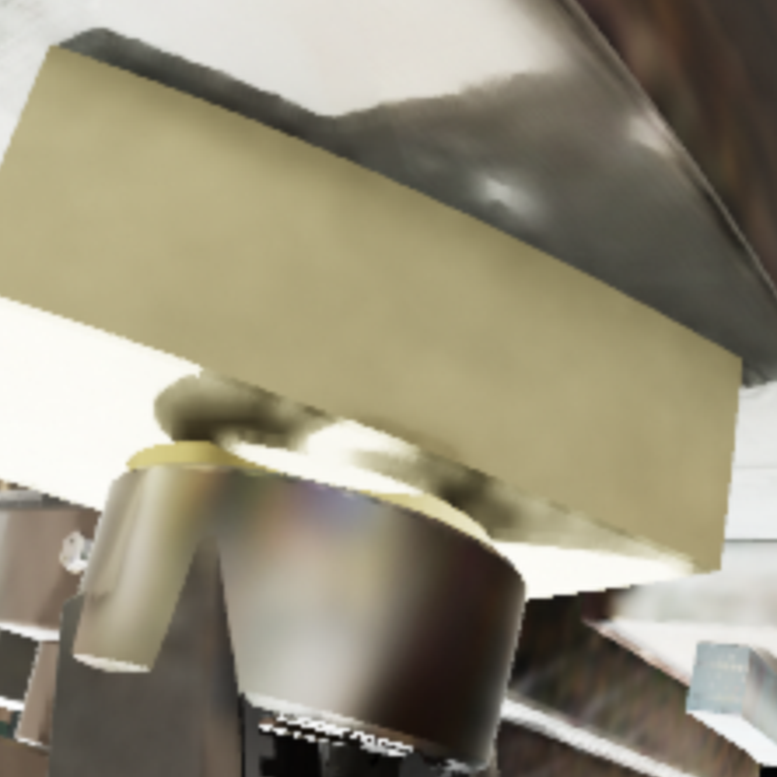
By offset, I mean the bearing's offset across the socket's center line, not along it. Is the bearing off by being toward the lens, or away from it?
Toward the lens, 28.3 mm.
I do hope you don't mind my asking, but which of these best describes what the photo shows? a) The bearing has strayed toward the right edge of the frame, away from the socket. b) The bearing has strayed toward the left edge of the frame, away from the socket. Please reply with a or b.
a
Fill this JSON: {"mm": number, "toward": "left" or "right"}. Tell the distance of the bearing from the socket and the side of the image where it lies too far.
{"mm": 2.2, "toward": "right"}
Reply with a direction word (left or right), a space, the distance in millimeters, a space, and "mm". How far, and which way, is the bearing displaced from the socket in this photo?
right 2.2 mm
